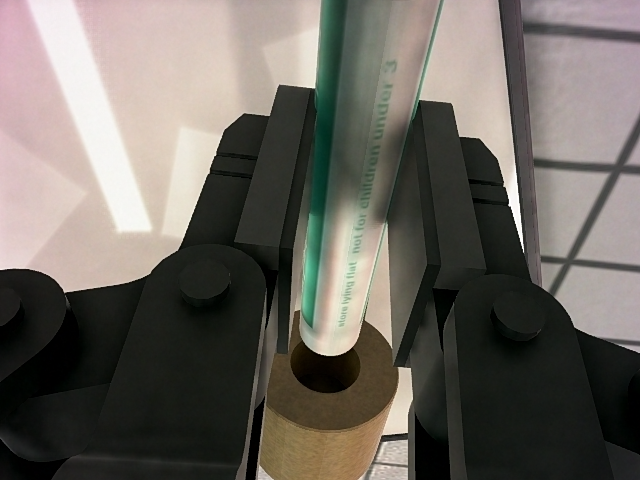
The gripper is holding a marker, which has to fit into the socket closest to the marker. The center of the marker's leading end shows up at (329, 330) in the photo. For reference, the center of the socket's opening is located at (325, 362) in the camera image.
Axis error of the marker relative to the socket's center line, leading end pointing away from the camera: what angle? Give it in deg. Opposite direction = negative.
+10
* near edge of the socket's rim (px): (320, 392)
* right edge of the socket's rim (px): (360, 368)
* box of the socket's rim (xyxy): [290, 334, 360, 393]
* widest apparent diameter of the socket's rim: 71 px
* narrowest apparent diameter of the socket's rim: 58 px
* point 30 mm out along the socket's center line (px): (339, 284)
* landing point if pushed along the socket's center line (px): (323, 363)
